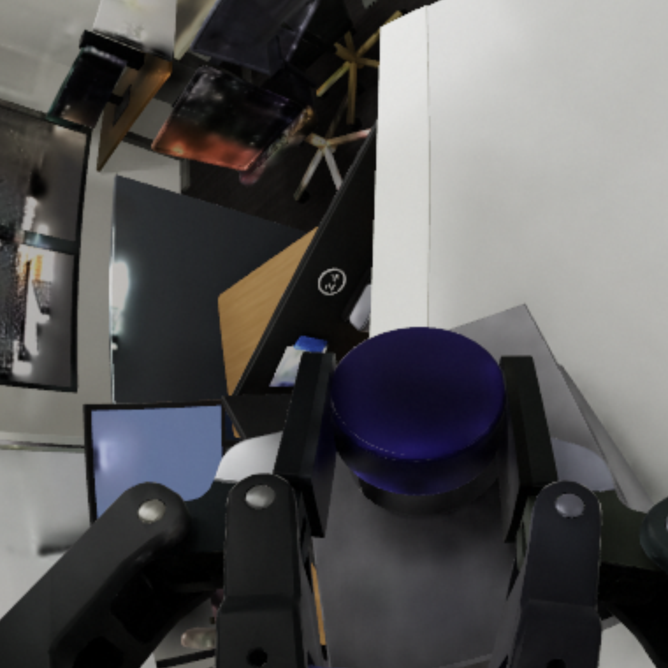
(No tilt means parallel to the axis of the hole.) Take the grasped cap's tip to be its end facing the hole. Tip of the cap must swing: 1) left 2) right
2
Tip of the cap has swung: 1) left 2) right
1
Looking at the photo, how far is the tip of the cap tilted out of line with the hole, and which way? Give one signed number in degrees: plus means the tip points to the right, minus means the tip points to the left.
-12.9°
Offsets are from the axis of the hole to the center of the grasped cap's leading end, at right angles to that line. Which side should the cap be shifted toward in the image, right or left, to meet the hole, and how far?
Right, 1 mm
